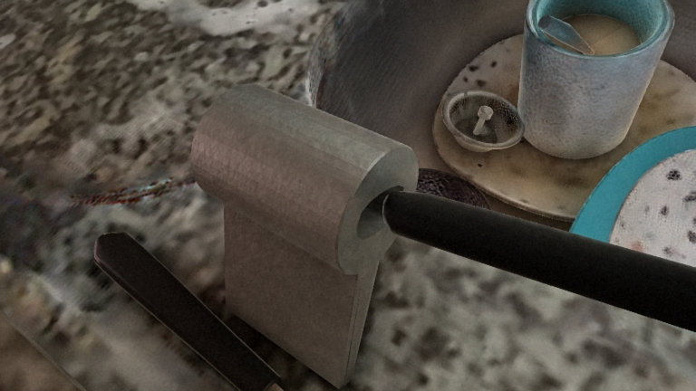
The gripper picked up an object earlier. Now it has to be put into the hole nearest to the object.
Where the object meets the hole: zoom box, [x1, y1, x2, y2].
[290, 31, 650, 391]
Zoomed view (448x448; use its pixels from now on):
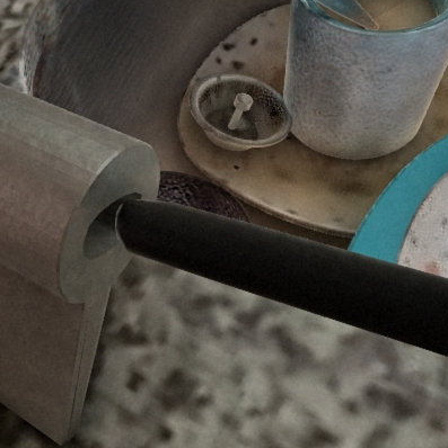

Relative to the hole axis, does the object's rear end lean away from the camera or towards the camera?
Towards

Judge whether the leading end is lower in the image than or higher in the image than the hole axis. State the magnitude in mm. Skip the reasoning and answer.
2.5 mm higher

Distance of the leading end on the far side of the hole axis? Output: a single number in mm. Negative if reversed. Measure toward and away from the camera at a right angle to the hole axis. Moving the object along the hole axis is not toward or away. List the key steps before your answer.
Leading end at (127, 218), hole at (113, 225)
Gap along the axis ≈ 5.0 mm
Pushed straight in, it lands at (106, 208)
Its miss has a component of 13.2 px towards the camera
Scale that way ≈ 2.05 px/mm
Offset = 13.2 / 2.05 = 6.4 mm
Answer: -6.4

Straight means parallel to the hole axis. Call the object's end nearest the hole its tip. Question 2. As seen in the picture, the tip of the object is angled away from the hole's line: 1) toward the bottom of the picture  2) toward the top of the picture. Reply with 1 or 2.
1

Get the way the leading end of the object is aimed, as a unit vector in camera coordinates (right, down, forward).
[-0.72, -0.22, 0.66]

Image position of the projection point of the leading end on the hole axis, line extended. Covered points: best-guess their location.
(133, 235)
